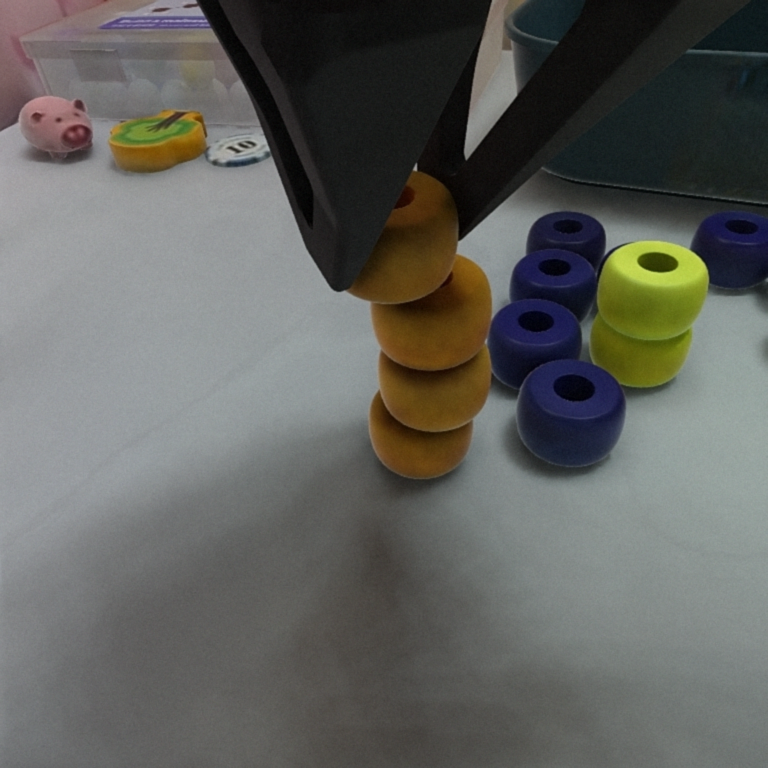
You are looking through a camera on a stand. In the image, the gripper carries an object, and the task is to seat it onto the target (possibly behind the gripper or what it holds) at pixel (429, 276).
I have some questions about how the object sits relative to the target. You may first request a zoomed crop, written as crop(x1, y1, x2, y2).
crop(200, 110, 540, 450)
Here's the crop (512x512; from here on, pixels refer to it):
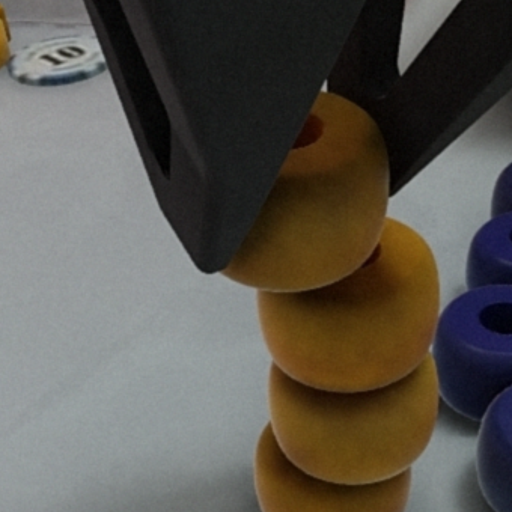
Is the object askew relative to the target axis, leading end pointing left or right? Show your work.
Leading end at (287, 242)
10 mm back along its center line: (285, 183)
If it were straight, that would be at (282, 181)
The difference has a component of 3.3 px right
At about 7.16 px/mm, that's 3.3 / 7.16 = 0.5 mm
Its rear end leans asin(0.5 / 10) = 3° that way, so its leading end points left
So: left
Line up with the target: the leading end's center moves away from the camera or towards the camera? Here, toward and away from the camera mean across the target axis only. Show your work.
Leading end at (287, 242), target at (345, 250)
Gap along the axis ≈ 3.7 mm
Pushed straight on, it lands at (288, 264)
Its miss has a component of 10.0 px towards the camera
Scale that way ≈ 3.68 px/mm
Offset = 10.0 / 3.68 = 2.7 mm
So: away
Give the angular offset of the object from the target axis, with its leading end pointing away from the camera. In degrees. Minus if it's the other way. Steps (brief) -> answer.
If it were straight, the object would be seen about 58° from end-on
It's seen about 54° from end-on
Its rear end leans 58 - 54 = 4° towards the camera, so its leading end points away from the camera
So: 4
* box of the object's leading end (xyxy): [200, 193, 375, 298]
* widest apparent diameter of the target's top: 166 px
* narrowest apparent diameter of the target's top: 91 px
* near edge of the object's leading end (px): (287, 298)
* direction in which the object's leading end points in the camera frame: [0.03, 0.69, 0.72]
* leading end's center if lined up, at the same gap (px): (345, 229)
